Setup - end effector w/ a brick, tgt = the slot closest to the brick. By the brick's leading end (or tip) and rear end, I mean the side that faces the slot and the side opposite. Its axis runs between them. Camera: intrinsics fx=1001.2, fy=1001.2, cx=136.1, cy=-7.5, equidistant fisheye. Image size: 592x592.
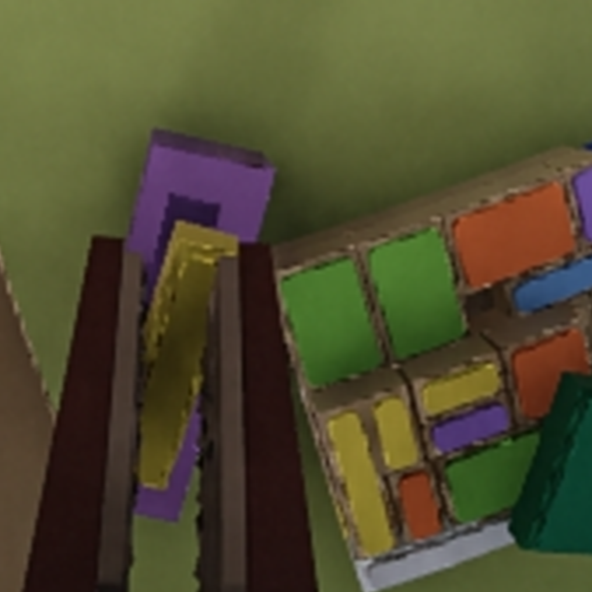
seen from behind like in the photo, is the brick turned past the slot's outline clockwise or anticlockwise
clockwise

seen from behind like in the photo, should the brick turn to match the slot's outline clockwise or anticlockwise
anticlockwise

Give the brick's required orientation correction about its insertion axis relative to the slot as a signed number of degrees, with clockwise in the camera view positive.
-3°

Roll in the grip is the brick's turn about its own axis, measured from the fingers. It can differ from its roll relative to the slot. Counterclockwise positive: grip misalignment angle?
-13°

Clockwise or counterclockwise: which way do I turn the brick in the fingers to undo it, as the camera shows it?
counterclockwise

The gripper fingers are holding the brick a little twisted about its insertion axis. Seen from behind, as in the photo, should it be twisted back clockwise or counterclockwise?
Counterclockwise

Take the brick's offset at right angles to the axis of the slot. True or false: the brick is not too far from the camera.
True
